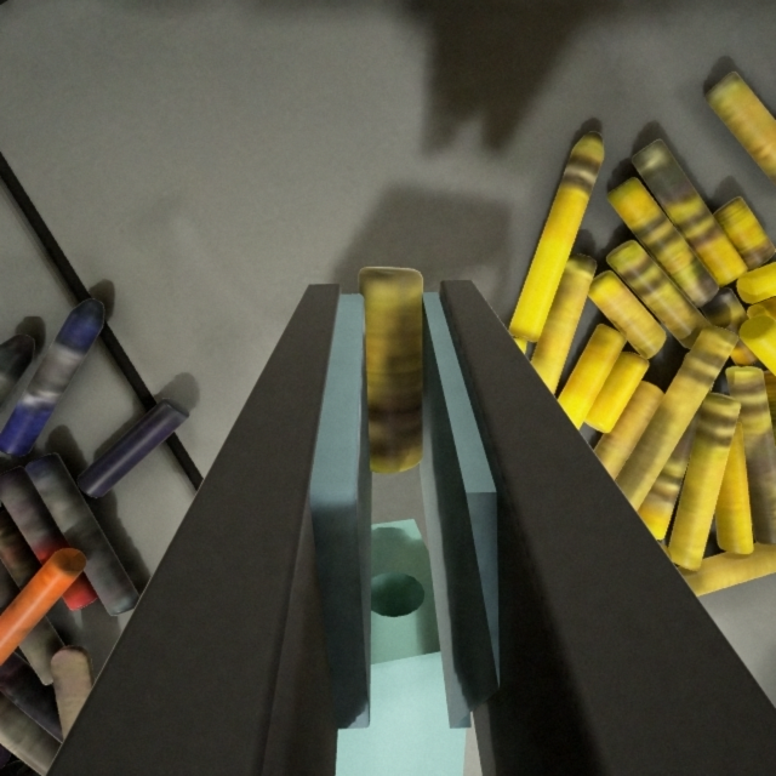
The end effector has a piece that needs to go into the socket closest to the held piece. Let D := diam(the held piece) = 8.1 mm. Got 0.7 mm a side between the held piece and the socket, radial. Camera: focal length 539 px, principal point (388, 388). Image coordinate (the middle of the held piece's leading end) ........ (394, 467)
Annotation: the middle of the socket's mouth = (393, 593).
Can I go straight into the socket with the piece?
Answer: Not yet. Tilt the piece's back end 6° to the near side, pivoting on its leading end. Then slide it straight in.

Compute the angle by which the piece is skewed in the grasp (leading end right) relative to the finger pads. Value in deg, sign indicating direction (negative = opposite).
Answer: 0
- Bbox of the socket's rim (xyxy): [362, 572, 424, 617]
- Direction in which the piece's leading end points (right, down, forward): [0.02, 0.96, 0.27]
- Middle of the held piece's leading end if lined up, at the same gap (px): (393, 467)
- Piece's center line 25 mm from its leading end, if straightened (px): (393, 289)
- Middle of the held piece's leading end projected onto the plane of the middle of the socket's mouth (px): (394, 594)
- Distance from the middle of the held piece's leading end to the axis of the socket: 0.3 mm
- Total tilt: 6°
